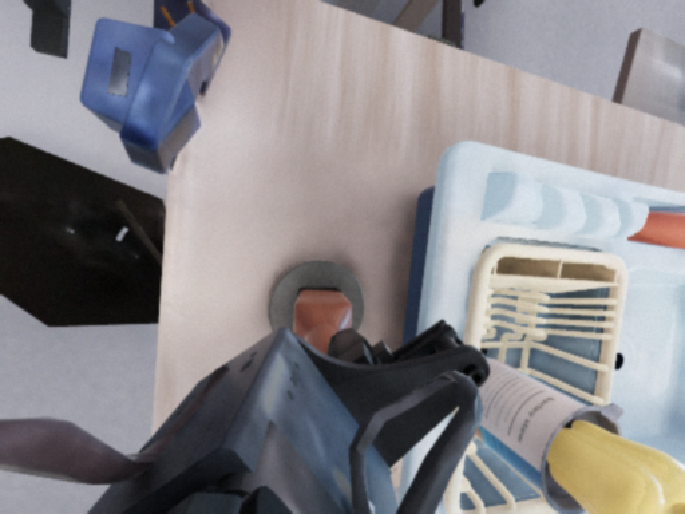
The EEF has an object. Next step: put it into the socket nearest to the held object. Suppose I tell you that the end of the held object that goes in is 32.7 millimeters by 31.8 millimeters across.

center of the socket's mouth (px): [319, 309]
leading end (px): [321, 311]
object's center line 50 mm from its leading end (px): [322, 335]
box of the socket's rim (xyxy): [294, 286, 342, 331]
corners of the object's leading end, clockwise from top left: [299, 289], [344, 291], [342, 333], [297, 332]
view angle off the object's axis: 16°
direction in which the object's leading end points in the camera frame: [-0.08, -0.11, 0.99]

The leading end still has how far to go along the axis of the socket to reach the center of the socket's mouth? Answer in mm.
Hard to tell from this far: about 2 to 27 mm. A closer look would settle it.
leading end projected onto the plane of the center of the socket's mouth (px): [318, 309]

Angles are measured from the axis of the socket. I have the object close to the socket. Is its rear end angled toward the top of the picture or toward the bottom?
Bottom

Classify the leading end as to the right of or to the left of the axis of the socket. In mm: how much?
left, 0.1 mm

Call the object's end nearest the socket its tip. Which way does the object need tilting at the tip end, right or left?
Left
